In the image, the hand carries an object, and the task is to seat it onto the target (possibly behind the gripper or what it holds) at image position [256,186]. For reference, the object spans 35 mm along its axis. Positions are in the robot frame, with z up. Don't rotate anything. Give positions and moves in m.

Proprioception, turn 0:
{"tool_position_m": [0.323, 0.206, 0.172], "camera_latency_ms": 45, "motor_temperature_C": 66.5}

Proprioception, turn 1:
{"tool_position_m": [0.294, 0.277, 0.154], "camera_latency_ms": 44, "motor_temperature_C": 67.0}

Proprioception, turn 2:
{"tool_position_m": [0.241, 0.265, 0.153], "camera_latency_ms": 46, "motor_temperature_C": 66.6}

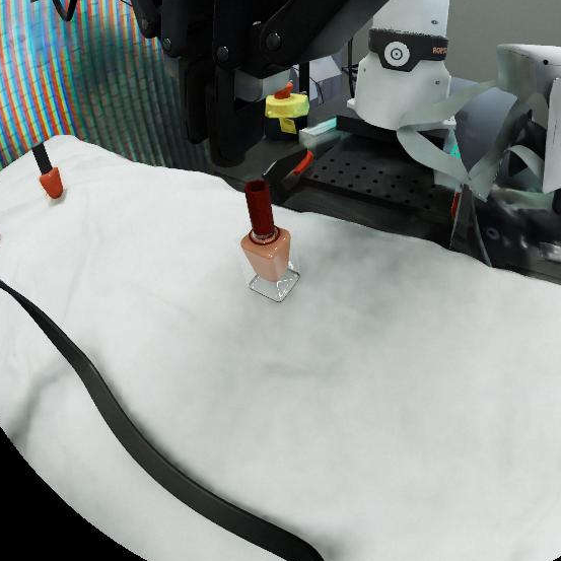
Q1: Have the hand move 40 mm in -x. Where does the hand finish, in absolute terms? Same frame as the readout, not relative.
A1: [0.201, 0.265, 0.153]
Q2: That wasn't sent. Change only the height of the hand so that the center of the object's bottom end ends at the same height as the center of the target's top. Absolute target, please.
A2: [0.241, 0.265, 0.134]
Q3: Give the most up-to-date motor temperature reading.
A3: 66.6 C
